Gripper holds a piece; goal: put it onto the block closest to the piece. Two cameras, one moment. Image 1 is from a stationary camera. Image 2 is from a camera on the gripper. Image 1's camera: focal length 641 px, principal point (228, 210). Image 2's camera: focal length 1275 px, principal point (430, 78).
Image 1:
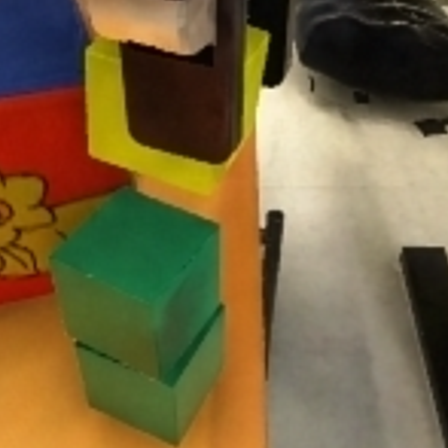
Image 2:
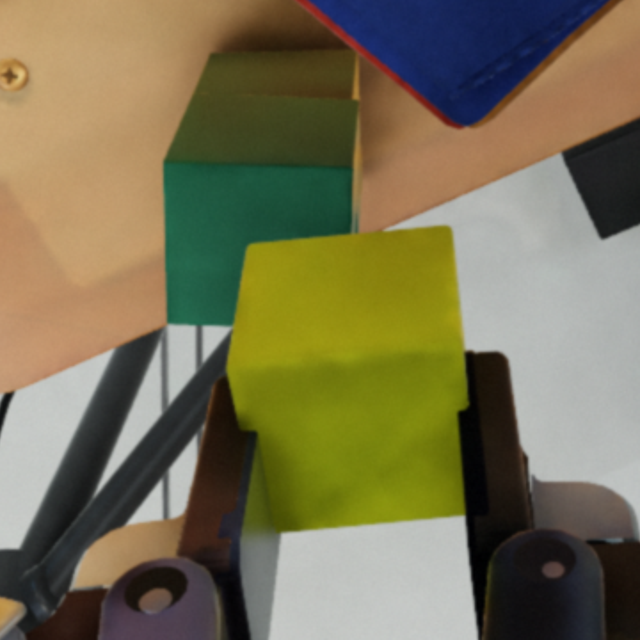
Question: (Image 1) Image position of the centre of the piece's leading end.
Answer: (174, 142)
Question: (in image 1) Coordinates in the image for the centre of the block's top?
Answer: (136, 238)
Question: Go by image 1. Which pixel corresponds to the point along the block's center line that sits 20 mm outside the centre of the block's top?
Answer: (128, 170)
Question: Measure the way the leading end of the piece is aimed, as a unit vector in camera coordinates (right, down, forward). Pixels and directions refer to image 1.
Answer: [-0.13, 0.72, 0.68]
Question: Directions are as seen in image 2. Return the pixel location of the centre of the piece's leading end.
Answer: (361, 313)
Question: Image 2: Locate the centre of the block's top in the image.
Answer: (257, 248)
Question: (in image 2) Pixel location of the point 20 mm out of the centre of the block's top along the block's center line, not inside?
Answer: (242, 316)
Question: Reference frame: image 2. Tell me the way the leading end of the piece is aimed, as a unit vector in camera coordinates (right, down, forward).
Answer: [-0.04, -0.46, 0.89]
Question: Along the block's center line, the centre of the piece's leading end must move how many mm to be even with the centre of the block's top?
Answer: 17.2 mm
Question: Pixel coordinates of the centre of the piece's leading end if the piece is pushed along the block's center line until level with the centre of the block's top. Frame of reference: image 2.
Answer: (364, 256)
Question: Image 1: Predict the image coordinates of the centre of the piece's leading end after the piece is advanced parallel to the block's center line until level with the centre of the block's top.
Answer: (177, 198)
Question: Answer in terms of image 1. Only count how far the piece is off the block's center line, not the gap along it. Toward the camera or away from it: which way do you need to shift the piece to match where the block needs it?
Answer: Toward
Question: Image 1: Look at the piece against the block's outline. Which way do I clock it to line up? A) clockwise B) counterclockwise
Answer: A
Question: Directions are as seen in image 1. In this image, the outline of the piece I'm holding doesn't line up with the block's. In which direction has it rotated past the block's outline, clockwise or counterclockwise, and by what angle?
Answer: Counterclockwise, 8°.
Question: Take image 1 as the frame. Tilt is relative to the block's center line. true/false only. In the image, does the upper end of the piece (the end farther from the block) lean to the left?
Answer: false
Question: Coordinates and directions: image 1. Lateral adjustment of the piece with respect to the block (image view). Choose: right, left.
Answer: Left
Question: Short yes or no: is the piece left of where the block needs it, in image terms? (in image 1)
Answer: No
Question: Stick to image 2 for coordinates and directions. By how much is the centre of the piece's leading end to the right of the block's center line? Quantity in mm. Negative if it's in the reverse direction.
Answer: +16.9
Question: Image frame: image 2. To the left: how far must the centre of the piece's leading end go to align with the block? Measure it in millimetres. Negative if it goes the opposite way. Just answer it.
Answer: +16.9
